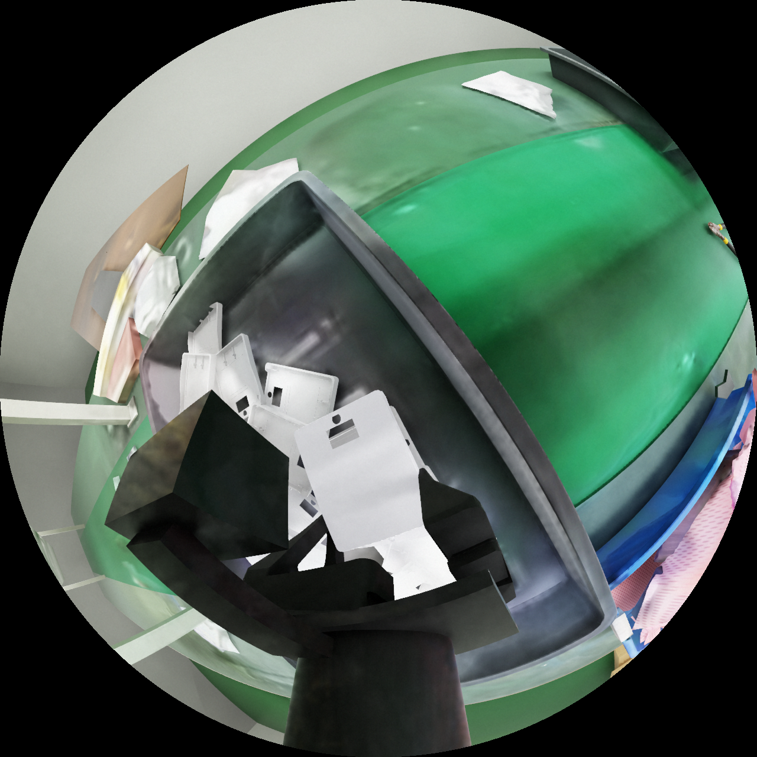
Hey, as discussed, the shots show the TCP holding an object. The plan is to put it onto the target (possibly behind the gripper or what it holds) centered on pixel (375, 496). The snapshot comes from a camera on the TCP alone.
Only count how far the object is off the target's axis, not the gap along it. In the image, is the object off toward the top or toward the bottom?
Top

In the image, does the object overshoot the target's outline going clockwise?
No.

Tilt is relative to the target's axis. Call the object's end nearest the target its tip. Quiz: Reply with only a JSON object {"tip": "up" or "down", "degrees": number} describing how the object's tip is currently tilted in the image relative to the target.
{"tip": "down", "degrees": 12}
